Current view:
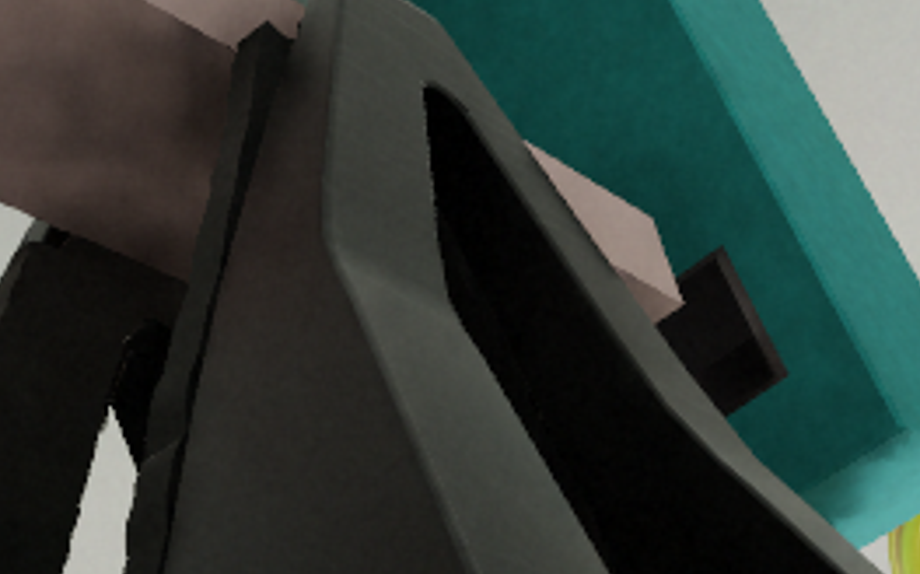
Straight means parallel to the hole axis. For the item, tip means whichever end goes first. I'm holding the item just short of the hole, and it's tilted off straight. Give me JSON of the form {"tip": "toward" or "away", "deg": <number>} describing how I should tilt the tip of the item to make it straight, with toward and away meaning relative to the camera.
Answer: {"tip": "away", "deg": 6}
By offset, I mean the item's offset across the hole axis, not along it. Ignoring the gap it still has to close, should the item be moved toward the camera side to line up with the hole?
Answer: No
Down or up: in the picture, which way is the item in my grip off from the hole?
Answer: up
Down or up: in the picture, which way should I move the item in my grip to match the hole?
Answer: down
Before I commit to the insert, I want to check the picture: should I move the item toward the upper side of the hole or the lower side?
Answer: Move it toward the lower side in the picture.
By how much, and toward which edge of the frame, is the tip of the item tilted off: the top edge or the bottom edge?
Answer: 9° toward the bottom edge
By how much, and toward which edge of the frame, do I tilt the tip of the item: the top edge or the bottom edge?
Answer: 9° toward the top edge
